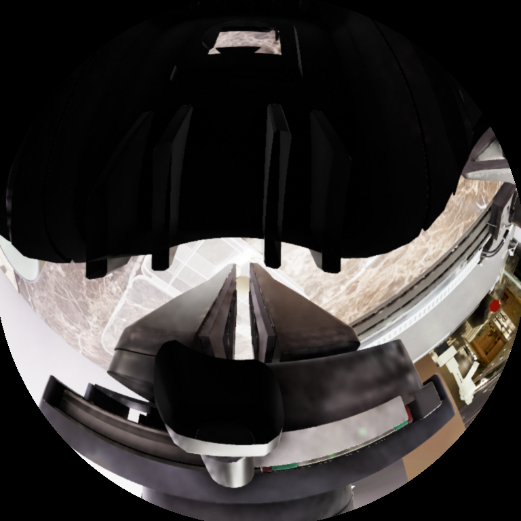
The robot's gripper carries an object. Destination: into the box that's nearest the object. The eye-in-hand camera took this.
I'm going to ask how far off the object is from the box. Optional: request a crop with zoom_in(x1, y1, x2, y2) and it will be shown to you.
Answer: zoom_in(180, 220, 290, 330)
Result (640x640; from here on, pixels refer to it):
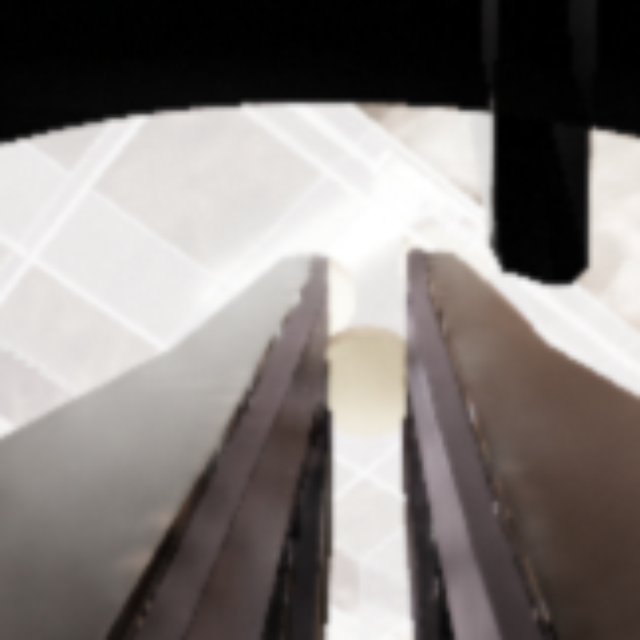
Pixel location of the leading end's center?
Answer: (367, 369)
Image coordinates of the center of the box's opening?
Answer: (367, 352)
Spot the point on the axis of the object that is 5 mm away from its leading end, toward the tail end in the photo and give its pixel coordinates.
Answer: (366, 391)
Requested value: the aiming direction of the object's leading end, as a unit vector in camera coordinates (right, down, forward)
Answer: [-0.07, -0.33, 0.94]
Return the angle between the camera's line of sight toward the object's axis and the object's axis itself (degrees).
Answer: 26.6
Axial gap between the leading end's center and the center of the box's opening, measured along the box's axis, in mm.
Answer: 8.7 mm
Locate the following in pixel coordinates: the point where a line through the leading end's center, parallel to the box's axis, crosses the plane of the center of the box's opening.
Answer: (367, 321)
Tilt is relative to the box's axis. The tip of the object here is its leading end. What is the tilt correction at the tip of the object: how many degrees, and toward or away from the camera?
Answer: 12.5° toward the camera
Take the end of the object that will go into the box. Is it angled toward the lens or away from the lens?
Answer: Away from the lens
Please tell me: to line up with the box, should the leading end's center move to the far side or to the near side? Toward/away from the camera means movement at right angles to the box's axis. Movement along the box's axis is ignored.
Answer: far side
